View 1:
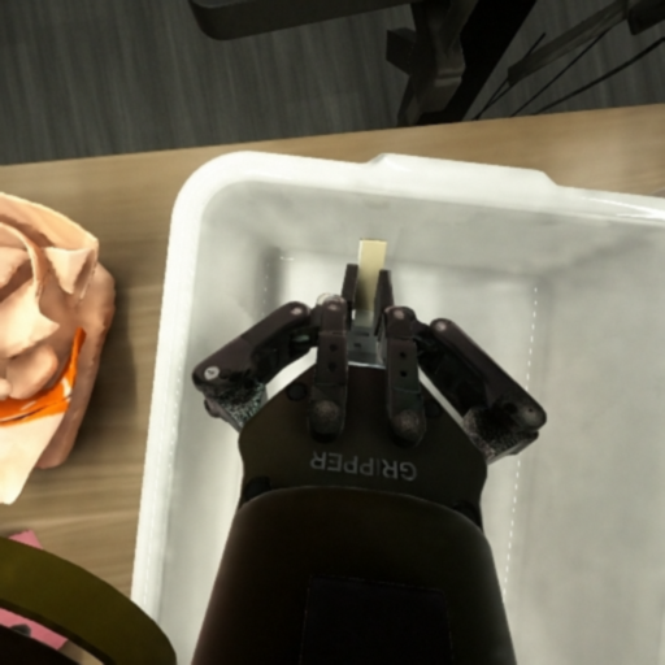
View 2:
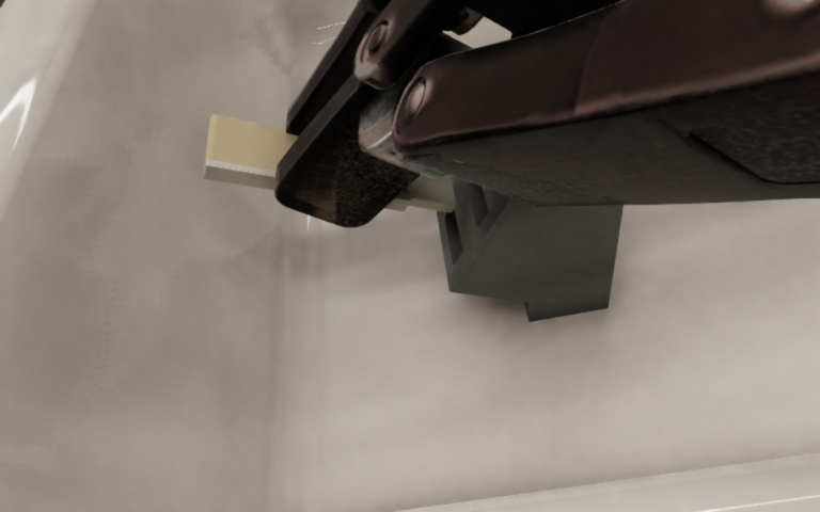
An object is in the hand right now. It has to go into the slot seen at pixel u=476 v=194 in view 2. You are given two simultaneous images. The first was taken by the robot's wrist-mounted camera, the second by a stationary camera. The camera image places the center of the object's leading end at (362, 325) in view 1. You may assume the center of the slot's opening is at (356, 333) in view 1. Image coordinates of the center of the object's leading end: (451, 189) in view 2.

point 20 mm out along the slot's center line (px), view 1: (360, 306)
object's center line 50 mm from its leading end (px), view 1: (372, 249)
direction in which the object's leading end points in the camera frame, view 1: [-0.05, 0.86, 0.51]
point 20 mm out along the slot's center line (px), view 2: (395, 178)
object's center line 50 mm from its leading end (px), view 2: (235, 150)
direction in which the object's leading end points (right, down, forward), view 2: [0.93, 0.13, 0.35]
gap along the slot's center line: 0.004 m
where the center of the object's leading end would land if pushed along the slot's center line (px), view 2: (468, 193)
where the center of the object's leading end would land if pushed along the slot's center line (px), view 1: (361, 331)
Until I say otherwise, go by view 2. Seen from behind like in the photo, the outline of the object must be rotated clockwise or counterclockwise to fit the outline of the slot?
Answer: counterclockwise
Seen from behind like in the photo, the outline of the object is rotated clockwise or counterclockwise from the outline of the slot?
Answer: clockwise
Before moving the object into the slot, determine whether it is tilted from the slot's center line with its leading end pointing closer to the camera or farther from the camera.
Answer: farther
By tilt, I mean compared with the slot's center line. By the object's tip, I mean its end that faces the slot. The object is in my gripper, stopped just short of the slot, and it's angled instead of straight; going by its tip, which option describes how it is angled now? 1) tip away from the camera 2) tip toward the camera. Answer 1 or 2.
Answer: 1
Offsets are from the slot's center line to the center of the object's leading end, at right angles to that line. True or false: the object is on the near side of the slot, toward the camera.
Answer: False
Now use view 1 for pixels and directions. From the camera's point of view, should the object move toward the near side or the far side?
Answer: Toward the near side.
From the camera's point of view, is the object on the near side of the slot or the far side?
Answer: The far side.
